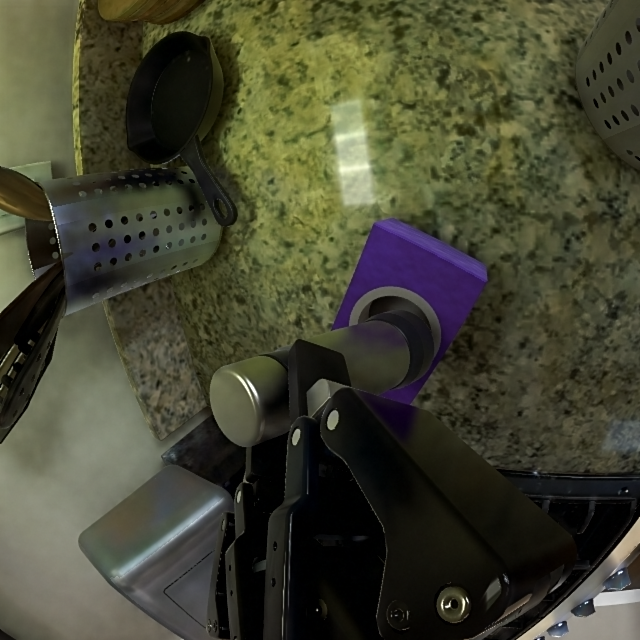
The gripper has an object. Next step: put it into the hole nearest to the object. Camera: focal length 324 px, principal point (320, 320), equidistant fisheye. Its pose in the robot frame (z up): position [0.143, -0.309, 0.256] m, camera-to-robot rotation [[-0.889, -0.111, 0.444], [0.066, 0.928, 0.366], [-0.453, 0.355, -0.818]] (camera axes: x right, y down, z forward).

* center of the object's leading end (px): (400, 346)
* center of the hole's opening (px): (393, 333)
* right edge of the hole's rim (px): (431, 340)
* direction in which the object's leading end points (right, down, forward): [0.62, -0.09, 0.78]
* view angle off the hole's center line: 27.9 degrees
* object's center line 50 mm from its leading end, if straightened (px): (378, 384)
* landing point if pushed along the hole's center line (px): (402, 342)

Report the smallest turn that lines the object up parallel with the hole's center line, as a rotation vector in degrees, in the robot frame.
[-14, -11, 0]

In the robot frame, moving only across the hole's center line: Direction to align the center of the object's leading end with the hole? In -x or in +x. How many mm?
+x, 7.1 mm

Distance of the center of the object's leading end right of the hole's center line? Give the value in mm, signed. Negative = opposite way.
7.6

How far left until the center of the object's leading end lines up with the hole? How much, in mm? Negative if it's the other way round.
7.6

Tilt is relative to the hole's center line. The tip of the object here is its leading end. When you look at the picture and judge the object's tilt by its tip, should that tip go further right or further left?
The tip should go further left.

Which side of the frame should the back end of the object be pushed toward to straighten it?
Right

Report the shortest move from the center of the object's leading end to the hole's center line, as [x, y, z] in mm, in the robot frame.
[7.1, -6.1, 0.0]

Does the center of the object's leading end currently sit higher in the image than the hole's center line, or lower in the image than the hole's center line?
lower

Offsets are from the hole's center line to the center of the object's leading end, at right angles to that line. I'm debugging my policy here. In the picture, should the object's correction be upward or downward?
Upward

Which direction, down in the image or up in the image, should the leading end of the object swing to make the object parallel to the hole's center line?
up

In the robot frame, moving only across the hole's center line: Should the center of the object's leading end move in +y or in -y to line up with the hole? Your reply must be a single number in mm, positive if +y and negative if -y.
-6.1
